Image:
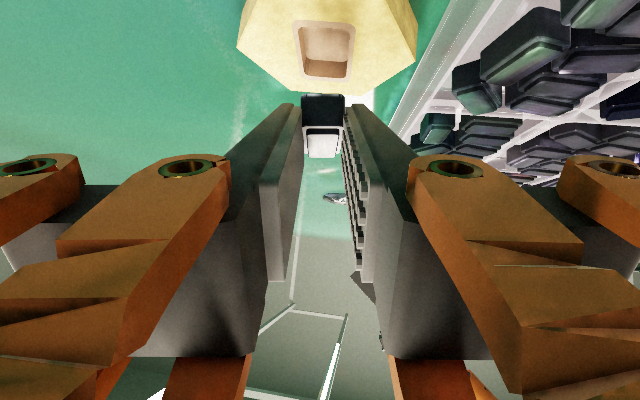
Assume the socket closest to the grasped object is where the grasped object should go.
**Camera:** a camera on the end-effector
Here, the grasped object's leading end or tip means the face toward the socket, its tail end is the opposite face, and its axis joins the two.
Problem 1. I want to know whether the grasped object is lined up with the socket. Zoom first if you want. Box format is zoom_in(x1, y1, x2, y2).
zoom_in(220, 0, 460, 240)
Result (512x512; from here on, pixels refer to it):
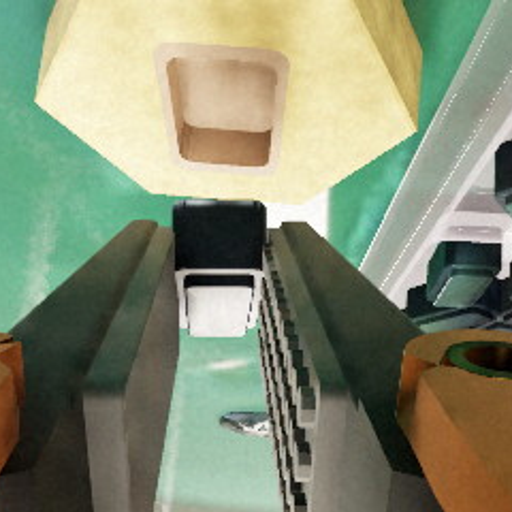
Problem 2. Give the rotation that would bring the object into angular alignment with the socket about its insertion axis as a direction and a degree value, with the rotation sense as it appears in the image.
anticlockwise 2.5 deg
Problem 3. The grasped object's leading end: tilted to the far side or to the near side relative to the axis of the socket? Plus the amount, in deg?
far side, 2.0 deg
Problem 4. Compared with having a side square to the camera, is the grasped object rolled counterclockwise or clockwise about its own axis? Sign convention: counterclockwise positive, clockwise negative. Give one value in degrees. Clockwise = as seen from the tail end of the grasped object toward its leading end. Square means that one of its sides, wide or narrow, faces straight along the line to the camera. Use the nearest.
-1.2
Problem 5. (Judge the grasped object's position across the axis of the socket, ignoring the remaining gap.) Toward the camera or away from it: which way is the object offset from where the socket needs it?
Toward
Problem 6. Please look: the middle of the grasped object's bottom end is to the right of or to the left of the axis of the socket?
right
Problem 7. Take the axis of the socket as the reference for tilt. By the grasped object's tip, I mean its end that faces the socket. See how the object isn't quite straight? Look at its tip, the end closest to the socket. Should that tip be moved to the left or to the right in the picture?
Right
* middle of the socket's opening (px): [222, 118]
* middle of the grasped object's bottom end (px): [217, 239]
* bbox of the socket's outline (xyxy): [164, 55, 278, 168]
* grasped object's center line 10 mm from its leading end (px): [218, 296]
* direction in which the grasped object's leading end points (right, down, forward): [0.00, -0.98, 0.18]
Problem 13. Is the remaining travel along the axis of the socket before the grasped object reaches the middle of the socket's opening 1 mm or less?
no
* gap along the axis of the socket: 26 mm
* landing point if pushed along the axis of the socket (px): [233, 100]
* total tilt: 6.5 deg
